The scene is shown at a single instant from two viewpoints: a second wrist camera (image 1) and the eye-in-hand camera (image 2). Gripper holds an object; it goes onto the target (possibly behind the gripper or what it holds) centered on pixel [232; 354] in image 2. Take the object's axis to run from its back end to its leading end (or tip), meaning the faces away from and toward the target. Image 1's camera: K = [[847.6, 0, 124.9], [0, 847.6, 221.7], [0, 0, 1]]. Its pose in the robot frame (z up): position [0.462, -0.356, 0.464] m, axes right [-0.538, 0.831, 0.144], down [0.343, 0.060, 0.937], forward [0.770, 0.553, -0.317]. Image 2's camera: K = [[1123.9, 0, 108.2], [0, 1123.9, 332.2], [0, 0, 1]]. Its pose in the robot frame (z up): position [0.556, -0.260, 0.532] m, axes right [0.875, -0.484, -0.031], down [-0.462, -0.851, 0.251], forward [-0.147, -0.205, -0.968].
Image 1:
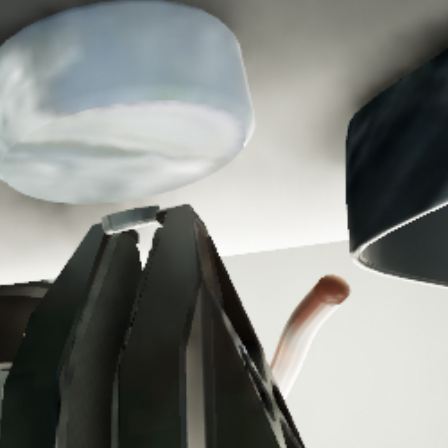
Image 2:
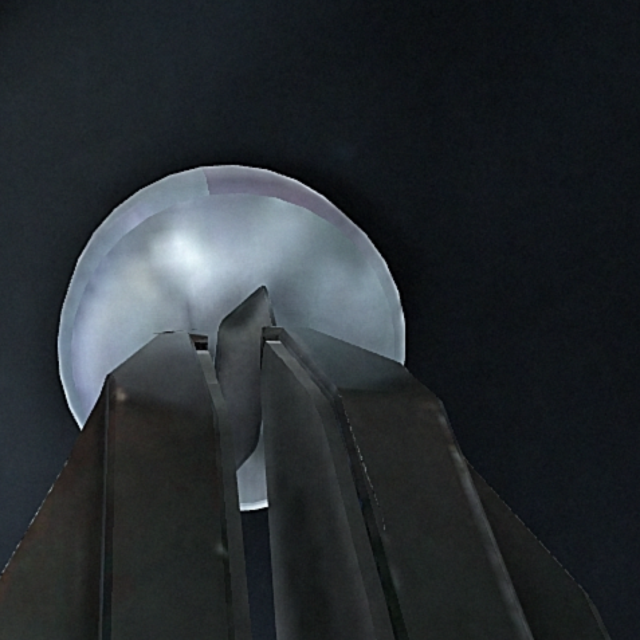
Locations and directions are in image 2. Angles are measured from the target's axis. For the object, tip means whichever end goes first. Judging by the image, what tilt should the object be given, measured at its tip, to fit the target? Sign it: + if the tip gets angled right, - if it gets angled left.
6°
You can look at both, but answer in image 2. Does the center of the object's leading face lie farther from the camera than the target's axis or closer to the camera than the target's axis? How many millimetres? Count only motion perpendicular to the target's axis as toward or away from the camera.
1 mm farther
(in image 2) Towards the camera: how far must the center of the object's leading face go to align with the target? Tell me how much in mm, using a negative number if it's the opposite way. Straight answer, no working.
1
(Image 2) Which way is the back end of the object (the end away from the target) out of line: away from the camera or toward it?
Toward it
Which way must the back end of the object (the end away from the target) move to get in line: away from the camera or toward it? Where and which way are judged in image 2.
Away from the camera
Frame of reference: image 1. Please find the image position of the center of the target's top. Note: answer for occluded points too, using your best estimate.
x=124, y=158
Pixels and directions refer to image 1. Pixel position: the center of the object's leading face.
x=129, y=211
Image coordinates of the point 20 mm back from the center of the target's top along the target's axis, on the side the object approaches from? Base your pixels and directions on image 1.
x=146, y=300
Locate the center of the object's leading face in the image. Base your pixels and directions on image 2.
x=240, y=380
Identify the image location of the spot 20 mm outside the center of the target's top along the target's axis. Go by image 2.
x=249, y=416
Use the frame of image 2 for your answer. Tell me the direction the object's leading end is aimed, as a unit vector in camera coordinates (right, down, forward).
[0.01, 0.06, 1.00]
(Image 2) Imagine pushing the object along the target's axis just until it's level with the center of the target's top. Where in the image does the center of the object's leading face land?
x=234, y=359
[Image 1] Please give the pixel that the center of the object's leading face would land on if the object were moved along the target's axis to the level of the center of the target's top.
x=121, y=158
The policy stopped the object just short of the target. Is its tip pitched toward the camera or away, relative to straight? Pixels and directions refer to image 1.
Its tip is pitched toward the camera.
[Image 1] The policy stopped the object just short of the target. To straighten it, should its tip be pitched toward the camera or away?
Its tip should be pitched away from the camera.
